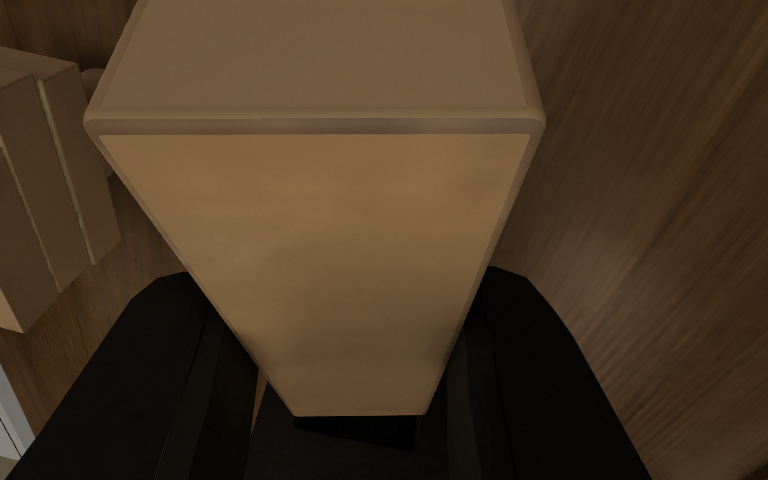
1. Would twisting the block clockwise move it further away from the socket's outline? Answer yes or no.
No

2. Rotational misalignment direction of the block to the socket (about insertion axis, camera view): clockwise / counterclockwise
counterclockwise

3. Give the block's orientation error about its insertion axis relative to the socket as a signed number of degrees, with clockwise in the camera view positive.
-11.2°
